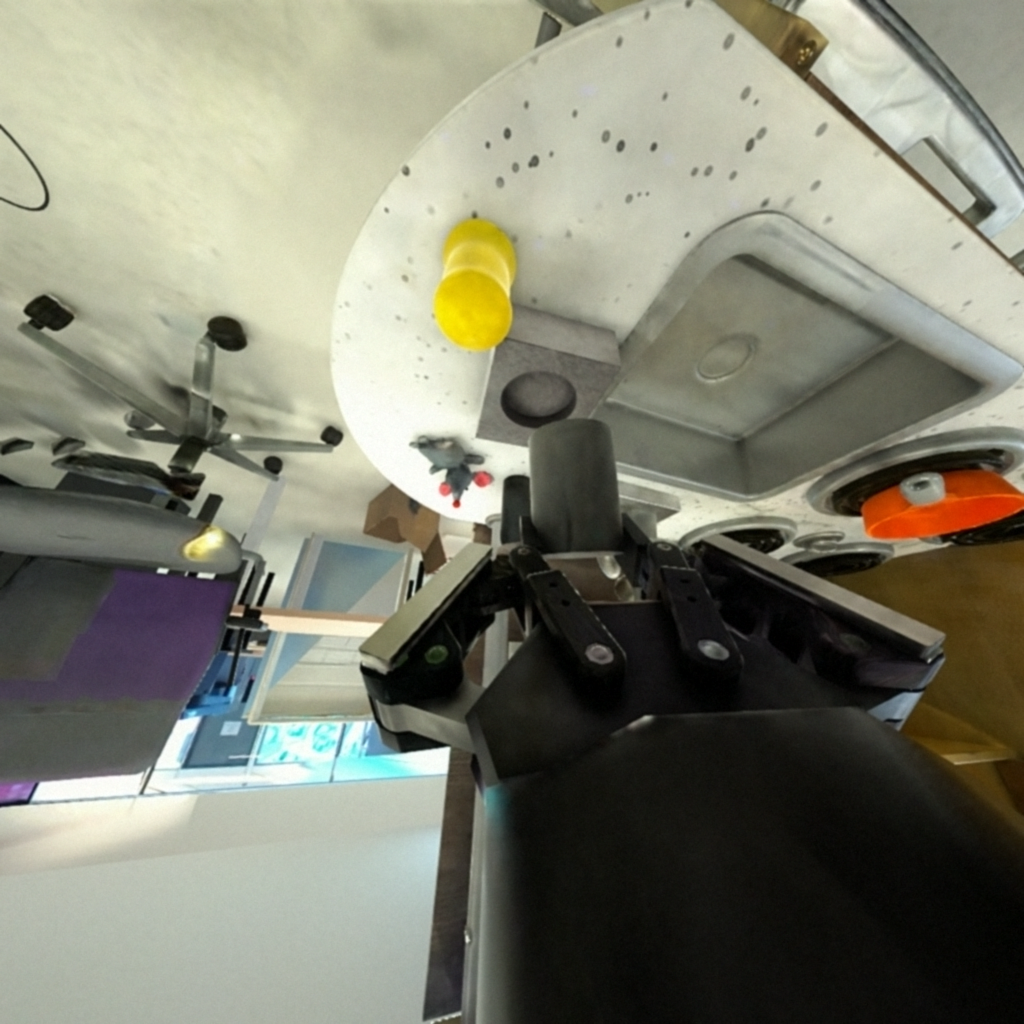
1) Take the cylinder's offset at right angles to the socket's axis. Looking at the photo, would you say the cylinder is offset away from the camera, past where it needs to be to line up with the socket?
No
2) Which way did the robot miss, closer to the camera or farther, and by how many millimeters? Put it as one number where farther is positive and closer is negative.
-8 mm
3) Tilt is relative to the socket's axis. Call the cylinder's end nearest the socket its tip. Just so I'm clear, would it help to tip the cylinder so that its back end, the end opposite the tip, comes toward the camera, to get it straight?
Yes
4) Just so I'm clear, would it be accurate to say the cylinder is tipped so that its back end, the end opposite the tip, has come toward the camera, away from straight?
No
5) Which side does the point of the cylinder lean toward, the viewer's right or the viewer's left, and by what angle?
The viewer's left, 2°
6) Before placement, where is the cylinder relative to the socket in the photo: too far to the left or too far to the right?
It's too far to the right.
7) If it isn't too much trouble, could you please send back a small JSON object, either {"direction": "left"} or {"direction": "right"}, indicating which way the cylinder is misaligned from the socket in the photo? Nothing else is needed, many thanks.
{"direction": "right"}
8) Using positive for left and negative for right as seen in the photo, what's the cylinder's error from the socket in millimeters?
-17 mm
